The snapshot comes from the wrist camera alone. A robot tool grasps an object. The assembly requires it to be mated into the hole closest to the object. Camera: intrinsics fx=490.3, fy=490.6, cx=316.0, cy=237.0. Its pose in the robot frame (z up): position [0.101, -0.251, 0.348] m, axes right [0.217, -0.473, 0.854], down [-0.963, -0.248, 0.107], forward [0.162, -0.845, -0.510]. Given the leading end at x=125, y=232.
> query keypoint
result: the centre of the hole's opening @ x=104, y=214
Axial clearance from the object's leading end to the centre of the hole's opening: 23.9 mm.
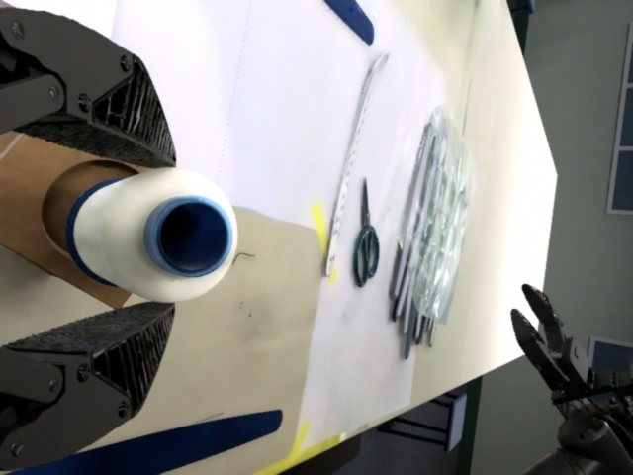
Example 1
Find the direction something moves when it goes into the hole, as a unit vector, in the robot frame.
[0.26, -0.40, -0.88]
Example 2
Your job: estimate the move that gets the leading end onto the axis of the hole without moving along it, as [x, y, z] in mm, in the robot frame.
[2.3, 8.0, -2.9]
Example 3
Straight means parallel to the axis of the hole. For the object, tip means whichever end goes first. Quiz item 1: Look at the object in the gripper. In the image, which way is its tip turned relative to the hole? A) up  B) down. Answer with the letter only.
B
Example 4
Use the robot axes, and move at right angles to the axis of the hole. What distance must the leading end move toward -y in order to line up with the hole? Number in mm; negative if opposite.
-8.0
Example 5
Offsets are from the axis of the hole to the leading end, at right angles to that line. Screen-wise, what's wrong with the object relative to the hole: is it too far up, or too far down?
It's too far down on the screen.
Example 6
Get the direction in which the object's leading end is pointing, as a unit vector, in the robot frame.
[0.03, -0.45, -0.89]
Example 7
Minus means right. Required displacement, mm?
6.7 mm
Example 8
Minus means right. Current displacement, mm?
-6.7 mm
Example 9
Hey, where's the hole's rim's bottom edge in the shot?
x=110, y=266
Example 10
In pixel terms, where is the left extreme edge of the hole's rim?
x=42, y=221
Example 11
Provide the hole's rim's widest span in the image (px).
118 px
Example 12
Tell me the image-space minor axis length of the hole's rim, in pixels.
107 px
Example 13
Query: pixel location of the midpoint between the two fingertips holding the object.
x=168, y=234
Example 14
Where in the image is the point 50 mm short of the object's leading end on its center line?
x=148, y=233
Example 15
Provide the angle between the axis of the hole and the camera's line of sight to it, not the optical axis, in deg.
14°
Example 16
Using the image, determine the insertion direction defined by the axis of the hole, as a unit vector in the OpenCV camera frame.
[-0.51, -0.25, 0.83]
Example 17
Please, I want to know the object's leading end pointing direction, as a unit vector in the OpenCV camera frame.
[-0.54, -0.01, 0.84]
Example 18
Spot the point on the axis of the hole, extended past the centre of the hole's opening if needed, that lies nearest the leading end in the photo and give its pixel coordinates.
x=110, y=224
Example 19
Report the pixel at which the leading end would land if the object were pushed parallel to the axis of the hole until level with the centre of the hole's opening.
x=117, y=222
